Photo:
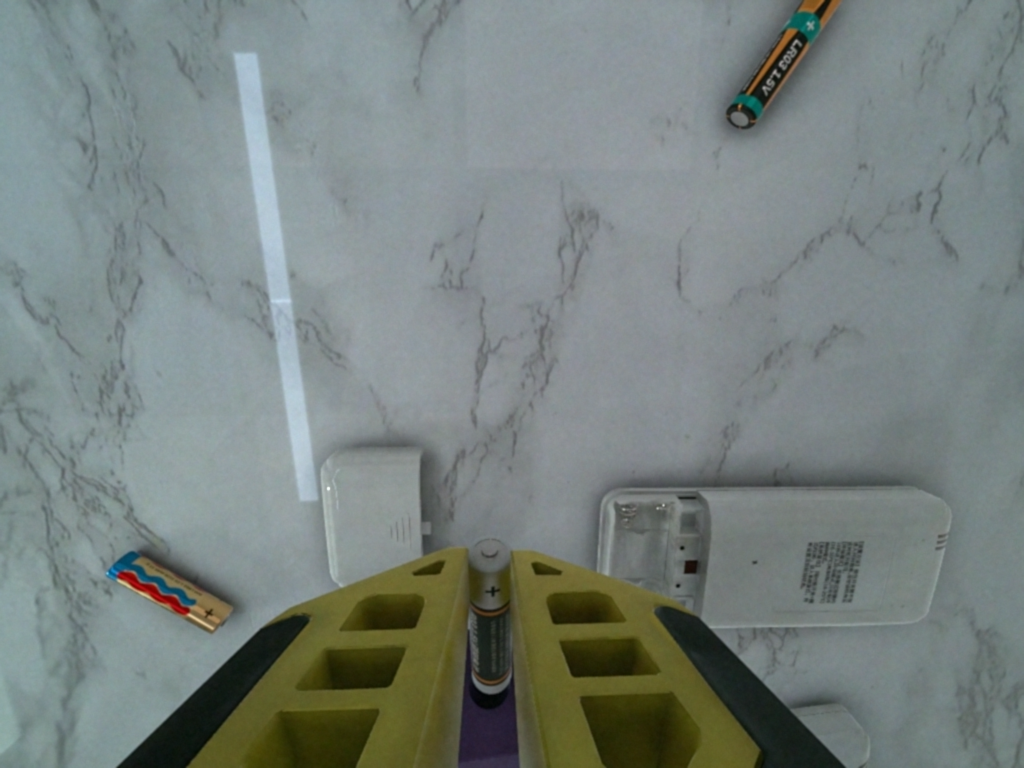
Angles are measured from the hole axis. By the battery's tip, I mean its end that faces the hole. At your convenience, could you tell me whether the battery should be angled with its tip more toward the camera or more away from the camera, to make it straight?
Away
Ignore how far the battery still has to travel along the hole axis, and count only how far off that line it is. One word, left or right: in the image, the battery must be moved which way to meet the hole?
left
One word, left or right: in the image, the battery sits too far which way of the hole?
right
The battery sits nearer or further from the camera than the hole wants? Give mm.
Nearer, 2 mm.
